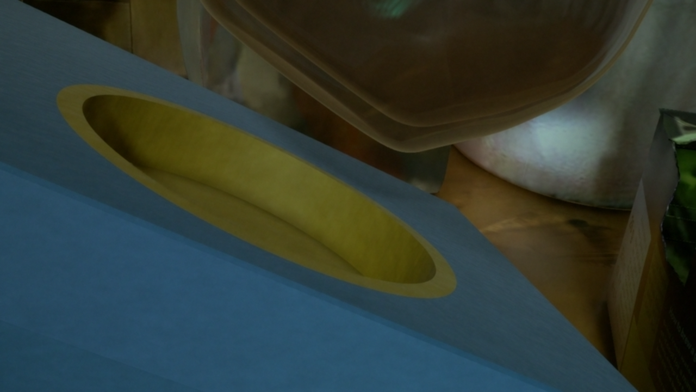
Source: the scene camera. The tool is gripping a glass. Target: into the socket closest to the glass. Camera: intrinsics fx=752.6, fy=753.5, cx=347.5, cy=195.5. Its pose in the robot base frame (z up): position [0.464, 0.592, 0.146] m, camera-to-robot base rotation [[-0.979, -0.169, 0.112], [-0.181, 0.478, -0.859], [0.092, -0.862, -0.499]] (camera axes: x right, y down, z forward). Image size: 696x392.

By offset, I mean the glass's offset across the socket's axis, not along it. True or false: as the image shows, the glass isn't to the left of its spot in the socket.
False

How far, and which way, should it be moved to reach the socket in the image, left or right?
3.0 mm right

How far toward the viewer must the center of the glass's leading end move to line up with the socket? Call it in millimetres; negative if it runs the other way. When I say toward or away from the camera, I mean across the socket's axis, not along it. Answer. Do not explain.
-1.4
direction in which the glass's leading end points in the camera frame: [-0.60, 0.79, 0.14]
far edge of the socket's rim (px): [281, 151]

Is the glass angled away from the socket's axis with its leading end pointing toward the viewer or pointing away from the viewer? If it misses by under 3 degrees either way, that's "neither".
neither

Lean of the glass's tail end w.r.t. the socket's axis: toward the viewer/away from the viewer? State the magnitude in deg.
away, 1.3 degrees
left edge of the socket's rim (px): [93, 96]
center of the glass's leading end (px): [301, 80]

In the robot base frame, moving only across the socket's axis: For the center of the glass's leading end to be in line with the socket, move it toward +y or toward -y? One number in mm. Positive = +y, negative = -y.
-1.4

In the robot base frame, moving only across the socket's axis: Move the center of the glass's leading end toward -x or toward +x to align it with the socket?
-x

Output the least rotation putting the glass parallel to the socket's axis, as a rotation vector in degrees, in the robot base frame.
[-3, 9, 3]
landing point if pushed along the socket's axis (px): [254, 176]
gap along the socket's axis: 22.2 mm

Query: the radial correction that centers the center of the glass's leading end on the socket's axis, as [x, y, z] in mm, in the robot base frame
[-2.6, -1.4, -1.5]

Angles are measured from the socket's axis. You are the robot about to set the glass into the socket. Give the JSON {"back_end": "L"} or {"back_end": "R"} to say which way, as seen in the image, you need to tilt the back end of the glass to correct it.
{"back_end": "L"}

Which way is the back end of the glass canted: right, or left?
It's canted right.
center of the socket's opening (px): [268, 181]

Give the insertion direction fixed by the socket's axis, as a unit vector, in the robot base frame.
[0.32, 0.34, -0.89]
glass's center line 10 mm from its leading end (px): [331, 39]
